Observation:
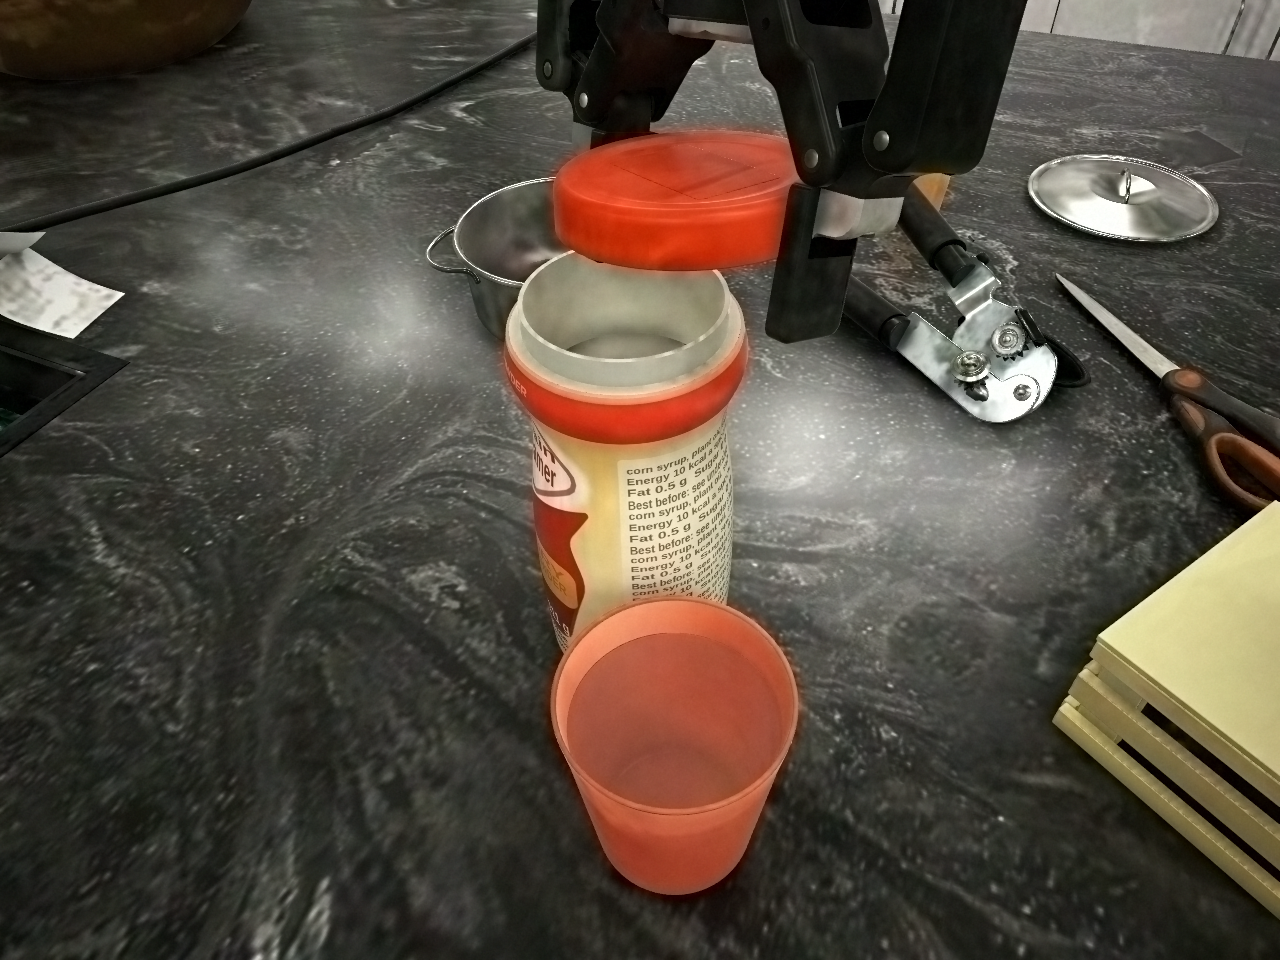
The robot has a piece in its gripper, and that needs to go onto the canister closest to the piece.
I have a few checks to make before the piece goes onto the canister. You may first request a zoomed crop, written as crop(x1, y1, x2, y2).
crop(350, 60, 940, 650)
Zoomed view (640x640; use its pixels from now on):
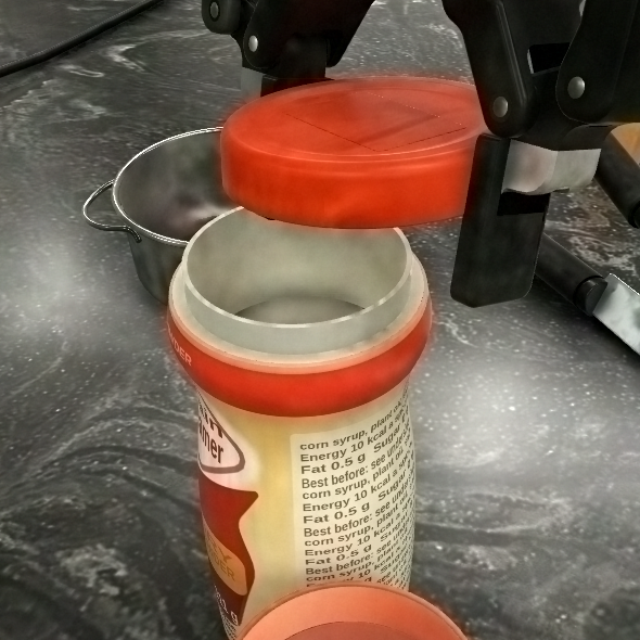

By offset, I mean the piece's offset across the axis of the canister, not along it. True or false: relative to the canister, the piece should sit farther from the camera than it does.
True

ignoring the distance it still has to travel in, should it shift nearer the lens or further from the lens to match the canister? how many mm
further from the lens, 9.5 mm
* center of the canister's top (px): (296, 255)
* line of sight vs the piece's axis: 71°
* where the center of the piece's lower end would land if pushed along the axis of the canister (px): (369, 274)
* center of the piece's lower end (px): (371, 171)

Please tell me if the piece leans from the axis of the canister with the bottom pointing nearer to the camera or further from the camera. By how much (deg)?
nearer, 10°

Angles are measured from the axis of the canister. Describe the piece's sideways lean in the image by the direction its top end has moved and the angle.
Left, 2°

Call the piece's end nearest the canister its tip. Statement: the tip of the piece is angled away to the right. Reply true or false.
true
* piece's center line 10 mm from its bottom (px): (371, 131)
